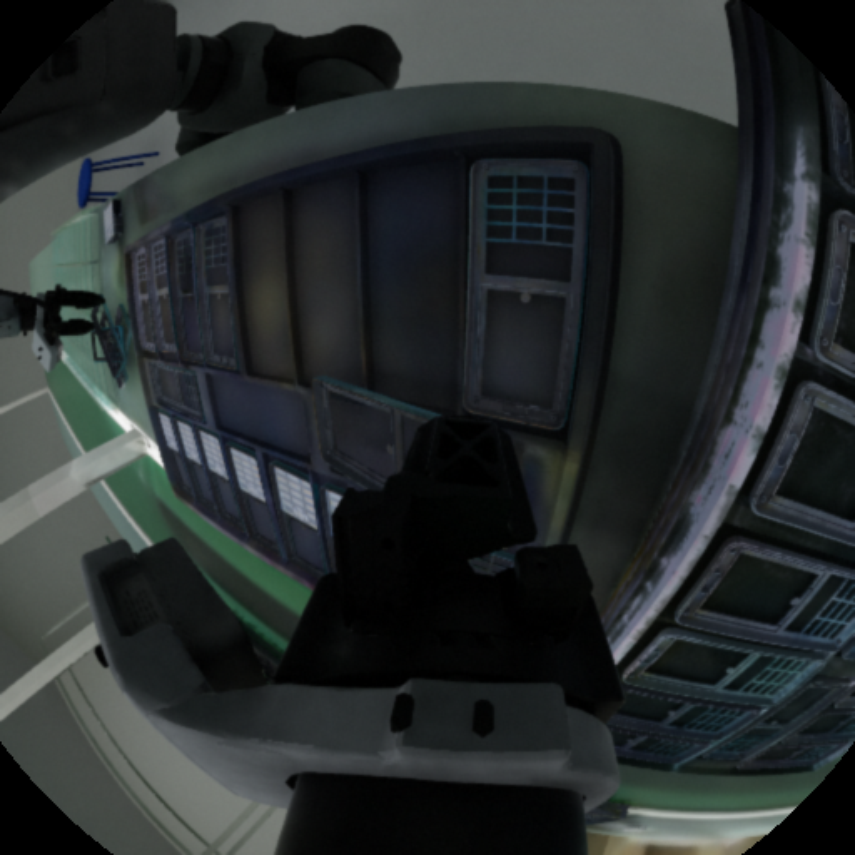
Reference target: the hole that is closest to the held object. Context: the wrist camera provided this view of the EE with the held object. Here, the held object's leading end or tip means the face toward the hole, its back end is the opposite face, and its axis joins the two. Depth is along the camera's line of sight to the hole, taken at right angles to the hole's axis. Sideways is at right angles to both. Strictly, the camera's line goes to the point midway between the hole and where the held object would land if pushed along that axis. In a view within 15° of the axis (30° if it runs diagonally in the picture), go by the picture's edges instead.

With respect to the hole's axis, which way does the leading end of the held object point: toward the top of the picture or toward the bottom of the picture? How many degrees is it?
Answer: 13° down
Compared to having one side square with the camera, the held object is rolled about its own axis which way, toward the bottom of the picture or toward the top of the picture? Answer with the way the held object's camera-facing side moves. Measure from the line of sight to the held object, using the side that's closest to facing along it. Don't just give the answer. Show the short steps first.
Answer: Across its leading end, its midline runs from (392, 397) to (398, 496)
Square to the camera, that would run from (372, 399) to (418, 500)
So it's rolled about 34° toward the bottom of the picture
Answer: down
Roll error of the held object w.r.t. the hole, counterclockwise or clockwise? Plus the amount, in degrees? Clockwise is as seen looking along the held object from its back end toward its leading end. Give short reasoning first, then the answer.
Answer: Across its leading end, its midline runs from (392, 397) to (398, 496)
Matched to the hole, that would run from (393, 397) to (396, 495)
So it's rolled about 2° counterclockwise
Answer: 2° counterclockwise
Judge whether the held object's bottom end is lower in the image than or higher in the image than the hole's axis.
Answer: higher
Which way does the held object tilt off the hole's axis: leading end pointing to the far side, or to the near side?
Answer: near side
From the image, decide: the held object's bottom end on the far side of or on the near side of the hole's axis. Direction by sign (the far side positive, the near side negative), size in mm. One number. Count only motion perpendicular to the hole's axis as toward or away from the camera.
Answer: -29.9
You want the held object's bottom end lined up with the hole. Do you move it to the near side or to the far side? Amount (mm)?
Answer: 29.9 mm to the far side
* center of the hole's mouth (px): (409, 460)
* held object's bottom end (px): (395, 450)
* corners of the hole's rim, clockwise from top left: (319, 396), (526, 441), (511, 529), (328, 471)
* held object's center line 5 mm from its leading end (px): (387, 453)
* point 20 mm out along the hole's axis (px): (392, 475)
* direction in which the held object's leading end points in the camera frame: [0.70, -0.30, 0.65]
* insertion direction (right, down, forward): [0.45, -0.38, 0.81]
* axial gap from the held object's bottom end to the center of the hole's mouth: 37.1 mm
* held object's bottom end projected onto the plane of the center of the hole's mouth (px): (428, 422)
